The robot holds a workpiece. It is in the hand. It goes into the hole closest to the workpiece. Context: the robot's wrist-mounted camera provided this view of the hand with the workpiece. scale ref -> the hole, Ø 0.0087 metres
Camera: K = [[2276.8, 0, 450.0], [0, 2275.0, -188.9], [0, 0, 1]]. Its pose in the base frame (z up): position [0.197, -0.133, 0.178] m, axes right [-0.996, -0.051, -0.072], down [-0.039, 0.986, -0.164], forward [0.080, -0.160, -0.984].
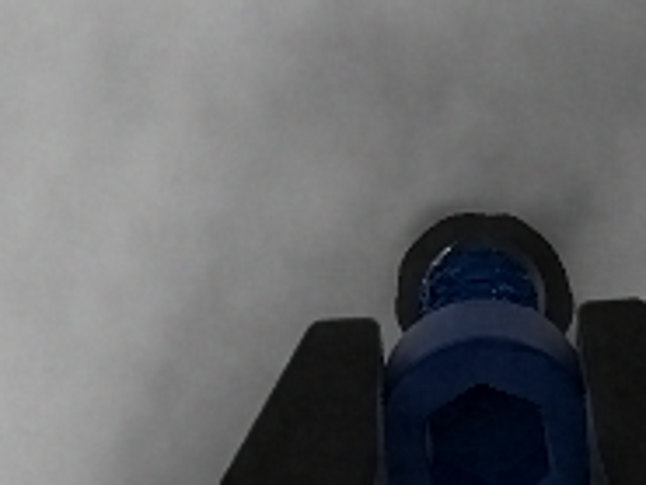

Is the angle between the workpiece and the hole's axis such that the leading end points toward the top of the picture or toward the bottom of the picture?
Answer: up
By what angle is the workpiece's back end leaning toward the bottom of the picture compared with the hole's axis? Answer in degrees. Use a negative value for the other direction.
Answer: +13.9
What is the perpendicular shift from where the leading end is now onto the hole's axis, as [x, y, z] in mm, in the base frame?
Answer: [-0.2, -0.1, 0.0]
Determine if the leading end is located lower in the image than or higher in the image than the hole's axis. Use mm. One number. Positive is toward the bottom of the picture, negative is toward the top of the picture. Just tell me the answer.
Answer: +0.1
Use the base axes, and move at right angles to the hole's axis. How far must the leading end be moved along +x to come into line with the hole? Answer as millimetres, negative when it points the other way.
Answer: -0.2
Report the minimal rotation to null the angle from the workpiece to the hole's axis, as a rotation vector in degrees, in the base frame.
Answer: [14, 5, 0]
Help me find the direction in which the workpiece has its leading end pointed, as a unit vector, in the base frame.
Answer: [0.09, -0.24, -0.97]
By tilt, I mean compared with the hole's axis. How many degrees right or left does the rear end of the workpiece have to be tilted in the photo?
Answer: 4.2° left.
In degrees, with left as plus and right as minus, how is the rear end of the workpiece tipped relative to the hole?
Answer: -4.2°
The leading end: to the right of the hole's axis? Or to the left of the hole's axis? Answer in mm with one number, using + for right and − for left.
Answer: -0.2
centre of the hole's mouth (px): [483, 299]
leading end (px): [478, 302]
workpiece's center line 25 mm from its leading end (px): [485, 429]
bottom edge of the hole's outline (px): [483, 364]
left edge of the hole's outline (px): [420, 299]
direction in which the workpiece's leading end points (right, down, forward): [0.00, -0.08, 1.00]
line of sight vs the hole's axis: 4.3°
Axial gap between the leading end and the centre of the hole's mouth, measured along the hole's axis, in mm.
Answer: Unclear from nearly end-on: probably 0 to 6 mm. A side view would settle it.
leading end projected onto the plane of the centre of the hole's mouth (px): [480, 300]
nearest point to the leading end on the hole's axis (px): [480, 302]
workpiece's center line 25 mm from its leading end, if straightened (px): [452, 323]
